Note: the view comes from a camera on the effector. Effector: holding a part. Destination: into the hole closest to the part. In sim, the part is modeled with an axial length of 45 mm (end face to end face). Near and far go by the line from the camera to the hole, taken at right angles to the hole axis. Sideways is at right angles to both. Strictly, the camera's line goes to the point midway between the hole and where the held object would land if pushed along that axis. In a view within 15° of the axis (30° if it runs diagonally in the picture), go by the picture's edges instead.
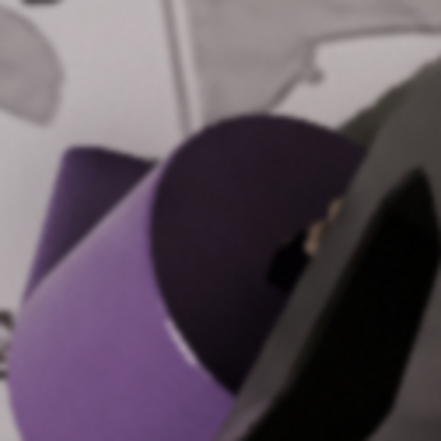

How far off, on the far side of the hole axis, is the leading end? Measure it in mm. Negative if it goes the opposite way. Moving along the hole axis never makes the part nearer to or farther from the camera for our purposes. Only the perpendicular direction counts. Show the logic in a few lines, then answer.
Leading end at [340, 241], hole at [309, 269]
Gap along the axis ≈ 2.3 mm
Pushed straight in, it lands at [327, 252]
Its miss has a component of 24.8 px further from the camera
Scale that way ≈ 8.38 px/mm
Offset = 24.8 / 8.38 = 3.0 mm
=> +3.0
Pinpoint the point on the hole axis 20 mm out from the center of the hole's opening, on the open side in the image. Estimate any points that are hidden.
[429, 172]
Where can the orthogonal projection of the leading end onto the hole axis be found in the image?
[322, 259]
